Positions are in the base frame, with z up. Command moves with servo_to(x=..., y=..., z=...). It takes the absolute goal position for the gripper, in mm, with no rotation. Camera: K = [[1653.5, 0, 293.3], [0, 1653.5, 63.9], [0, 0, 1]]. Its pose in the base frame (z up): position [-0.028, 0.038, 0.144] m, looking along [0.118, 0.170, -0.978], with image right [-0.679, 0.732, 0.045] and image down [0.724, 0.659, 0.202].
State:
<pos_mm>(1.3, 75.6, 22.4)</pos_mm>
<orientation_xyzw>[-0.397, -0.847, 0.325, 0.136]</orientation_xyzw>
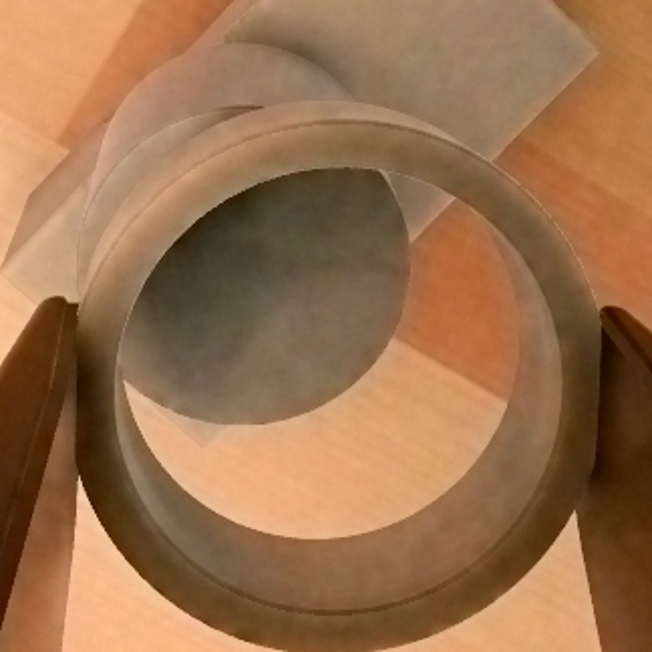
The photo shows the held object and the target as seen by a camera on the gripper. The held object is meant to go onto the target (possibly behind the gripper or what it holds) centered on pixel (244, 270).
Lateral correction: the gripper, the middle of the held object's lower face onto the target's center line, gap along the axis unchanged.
servo_to(x=2.4, y=68.1, z=22.4)
